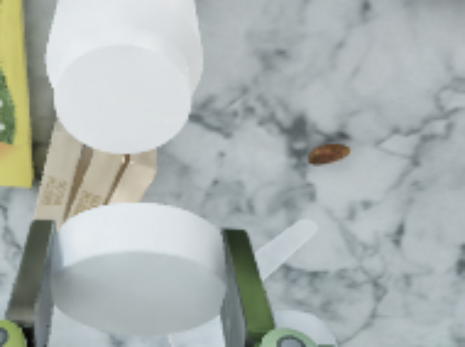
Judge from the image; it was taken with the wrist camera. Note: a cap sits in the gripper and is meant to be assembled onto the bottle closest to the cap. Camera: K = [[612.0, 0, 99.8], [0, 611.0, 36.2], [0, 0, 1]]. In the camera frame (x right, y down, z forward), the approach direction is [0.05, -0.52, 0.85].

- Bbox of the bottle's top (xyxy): [54, 44, 191, 154]
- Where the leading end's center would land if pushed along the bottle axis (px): (138, 165)
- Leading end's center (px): (138, 251)
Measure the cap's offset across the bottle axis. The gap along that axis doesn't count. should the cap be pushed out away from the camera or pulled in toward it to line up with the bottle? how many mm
pulled in toward the camera, 25 mm
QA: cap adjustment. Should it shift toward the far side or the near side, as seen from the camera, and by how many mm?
Near side, 25 mm
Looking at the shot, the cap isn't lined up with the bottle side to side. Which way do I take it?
Left
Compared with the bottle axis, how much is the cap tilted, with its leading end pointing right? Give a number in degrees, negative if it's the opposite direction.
0
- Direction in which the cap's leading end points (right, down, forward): [0.05, -0.66, 0.75]
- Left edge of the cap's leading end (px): (52, 248)
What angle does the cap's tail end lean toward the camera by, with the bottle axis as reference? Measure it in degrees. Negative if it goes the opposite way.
-10
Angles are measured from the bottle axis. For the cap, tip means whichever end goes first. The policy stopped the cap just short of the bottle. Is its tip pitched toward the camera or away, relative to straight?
Its tip is pitched toward the camera.
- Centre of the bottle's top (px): (122, 102)
